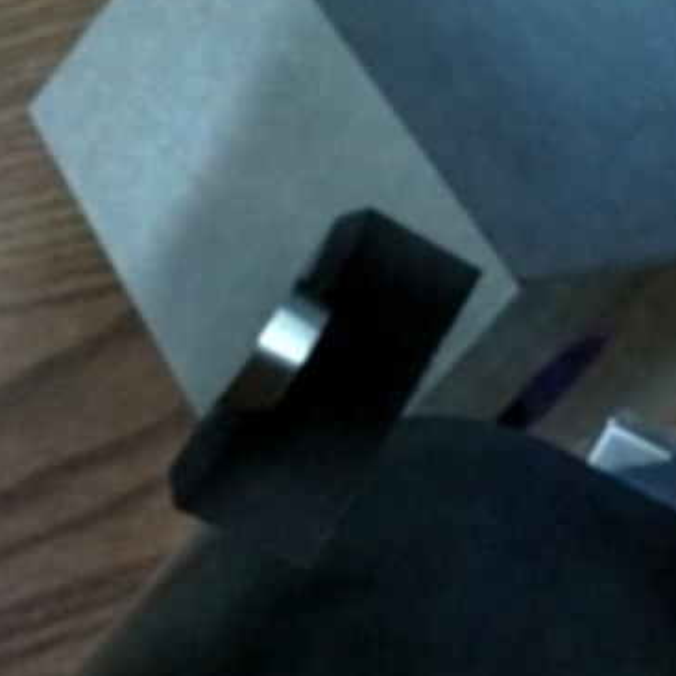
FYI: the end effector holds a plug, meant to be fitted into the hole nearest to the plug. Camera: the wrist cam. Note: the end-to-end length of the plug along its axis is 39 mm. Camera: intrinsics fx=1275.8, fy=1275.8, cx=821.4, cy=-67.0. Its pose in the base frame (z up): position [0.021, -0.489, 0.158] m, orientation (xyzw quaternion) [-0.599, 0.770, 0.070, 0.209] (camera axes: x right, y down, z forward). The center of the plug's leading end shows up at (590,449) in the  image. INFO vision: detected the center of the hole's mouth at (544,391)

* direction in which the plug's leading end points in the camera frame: [-0.86, -0.49, -0.13]
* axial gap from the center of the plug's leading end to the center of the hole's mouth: 6.0 mm
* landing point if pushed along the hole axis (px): (548,389)
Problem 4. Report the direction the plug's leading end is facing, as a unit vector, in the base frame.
[0.61, 0.59, 0.53]
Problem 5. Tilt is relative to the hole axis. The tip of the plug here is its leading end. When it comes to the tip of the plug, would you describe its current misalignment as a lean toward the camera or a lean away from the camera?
Toward
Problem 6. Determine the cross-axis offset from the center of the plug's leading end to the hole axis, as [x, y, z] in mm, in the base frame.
[-0.1, 0.1, 0.5]
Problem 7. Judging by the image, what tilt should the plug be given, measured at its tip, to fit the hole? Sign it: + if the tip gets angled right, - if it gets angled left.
26°
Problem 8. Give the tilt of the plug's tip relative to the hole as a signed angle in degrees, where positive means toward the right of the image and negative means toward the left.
-26°
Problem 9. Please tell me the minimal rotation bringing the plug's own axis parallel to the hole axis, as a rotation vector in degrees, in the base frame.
[-17, 27, -11]
